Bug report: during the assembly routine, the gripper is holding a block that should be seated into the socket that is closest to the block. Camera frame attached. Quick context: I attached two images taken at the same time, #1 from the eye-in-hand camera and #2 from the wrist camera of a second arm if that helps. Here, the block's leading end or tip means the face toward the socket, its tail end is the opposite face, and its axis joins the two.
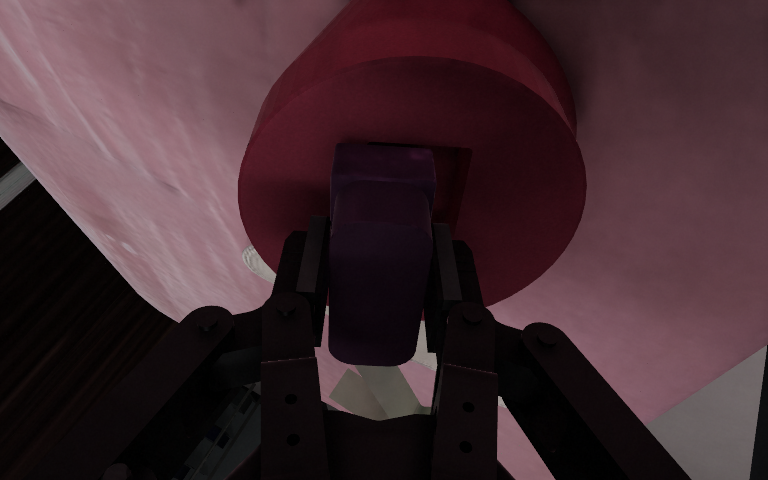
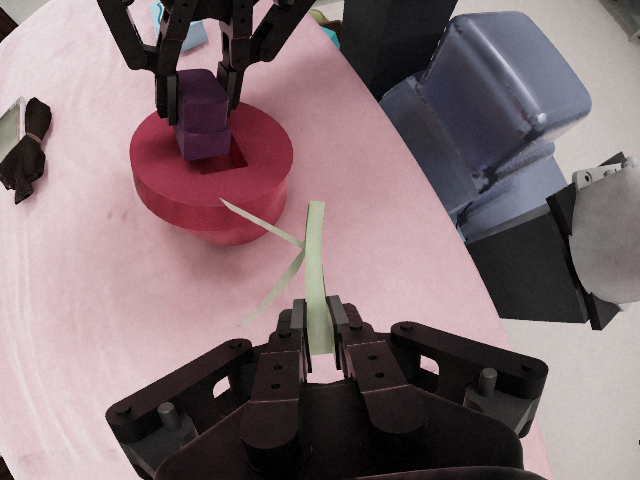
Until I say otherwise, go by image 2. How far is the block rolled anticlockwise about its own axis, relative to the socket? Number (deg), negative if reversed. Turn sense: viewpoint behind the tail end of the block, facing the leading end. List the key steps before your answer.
Across its leading end, its midline runs from (175, 136) to (216, 130)
Matched to the socket, that would run from (175, 136) to (216, 130)
So it's rolled about 0°
Answer: 0

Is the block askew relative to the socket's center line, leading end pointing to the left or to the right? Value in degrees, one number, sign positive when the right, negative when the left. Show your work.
Leading end at (196, 132)
30 mm back along its center line: (198, 96)
If it were straight, that would be at (199, 98)
The difference has a component of 1.2 px to the left
At about 1.46 px/mm, that's 1.2 / 1.46 = 0.8 mm
Its tail end leans asin(0.8 / 30) = 2° that way, so its leading end points to the right
Answer: 2

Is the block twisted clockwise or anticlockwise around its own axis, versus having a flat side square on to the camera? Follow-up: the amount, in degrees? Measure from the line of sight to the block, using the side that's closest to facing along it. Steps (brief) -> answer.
Across its leading end, its midline runs from (175, 136) to (216, 130)
Square to the camera, that would run from (175, 133) to (217, 132)
So it's rolled about 14° anticlockwise
Answer: 14° anticlockwise

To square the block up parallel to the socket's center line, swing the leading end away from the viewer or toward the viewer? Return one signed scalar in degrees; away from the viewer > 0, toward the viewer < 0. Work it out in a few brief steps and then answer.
If it were straight, the block would be seen about 52° from end-on
It's seen about 58° from end-on
Its tail end leans 58 - 52 = 6° away from the viewer, so its leading end points toward the viewer
Answer: 6

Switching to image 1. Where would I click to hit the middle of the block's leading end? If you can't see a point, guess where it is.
(377, 224)

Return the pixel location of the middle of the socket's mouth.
(410, 219)

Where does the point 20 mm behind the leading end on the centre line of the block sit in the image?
(377, 261)

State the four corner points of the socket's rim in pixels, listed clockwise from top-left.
(366, 141), (473, 148), (443, 280), (359, 276)

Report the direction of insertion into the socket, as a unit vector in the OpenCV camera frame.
[0.01, -0.70, 0.71]

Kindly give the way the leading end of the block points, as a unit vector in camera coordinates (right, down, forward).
[0.00, -0.62, 0.78]

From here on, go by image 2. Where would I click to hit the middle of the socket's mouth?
(212, 140)

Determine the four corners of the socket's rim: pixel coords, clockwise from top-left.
(181, 118), (222, 113), (248, 166), (201, 175)

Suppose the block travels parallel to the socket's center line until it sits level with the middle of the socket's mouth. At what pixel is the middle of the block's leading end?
(196, 140)

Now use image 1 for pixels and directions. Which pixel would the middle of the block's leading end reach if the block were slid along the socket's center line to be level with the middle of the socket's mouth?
(378, 211)

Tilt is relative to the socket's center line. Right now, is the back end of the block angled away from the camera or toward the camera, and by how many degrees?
Toward the camera, 6 degrees
